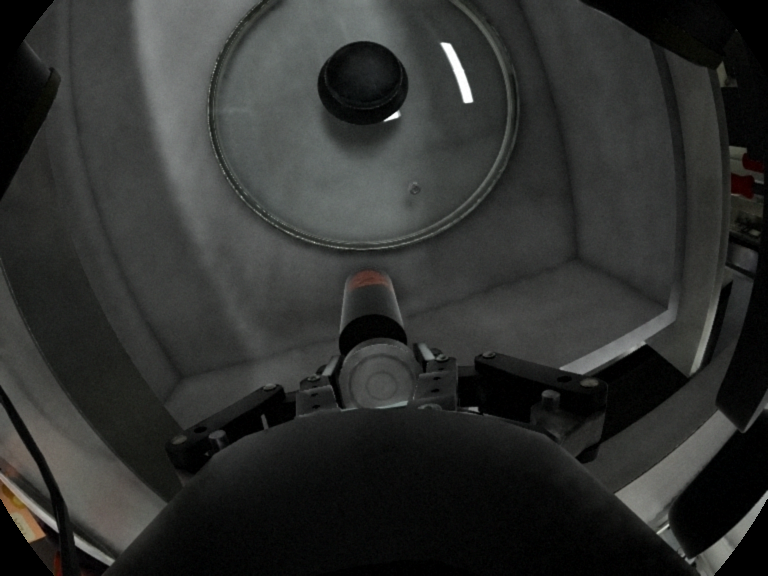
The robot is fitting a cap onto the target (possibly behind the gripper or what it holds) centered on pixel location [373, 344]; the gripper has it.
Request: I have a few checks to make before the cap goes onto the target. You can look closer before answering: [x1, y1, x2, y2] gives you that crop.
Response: [280, 300, 450, 470]
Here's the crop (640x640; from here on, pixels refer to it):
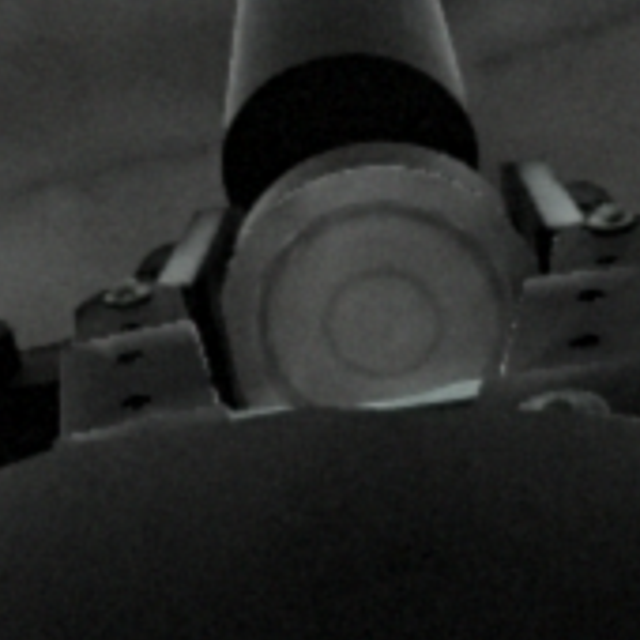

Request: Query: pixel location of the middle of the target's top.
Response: [350, 169]

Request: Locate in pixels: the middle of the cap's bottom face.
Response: [381, 288]

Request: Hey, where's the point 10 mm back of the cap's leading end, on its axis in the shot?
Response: [382, 316]

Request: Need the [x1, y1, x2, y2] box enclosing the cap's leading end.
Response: [230, 142, 530, 421]

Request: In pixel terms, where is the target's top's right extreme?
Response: [480, 156]

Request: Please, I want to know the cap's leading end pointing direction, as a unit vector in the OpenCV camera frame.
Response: [-0.02, -0.07, 1.00]

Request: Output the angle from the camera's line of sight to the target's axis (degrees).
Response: 33

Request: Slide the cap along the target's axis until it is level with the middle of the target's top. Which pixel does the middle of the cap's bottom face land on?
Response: [368, 169]

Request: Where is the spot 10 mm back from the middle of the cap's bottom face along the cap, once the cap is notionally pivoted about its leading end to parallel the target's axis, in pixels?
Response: [386, 337]

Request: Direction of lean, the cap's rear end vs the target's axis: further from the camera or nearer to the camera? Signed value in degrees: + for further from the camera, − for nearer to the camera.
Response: -19

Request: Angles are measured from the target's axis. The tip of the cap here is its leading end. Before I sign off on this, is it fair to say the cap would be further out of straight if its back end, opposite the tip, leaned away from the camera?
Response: No

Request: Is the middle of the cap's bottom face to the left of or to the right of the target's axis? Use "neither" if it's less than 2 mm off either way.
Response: right

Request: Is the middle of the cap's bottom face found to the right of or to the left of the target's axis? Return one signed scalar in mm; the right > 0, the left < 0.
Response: 3
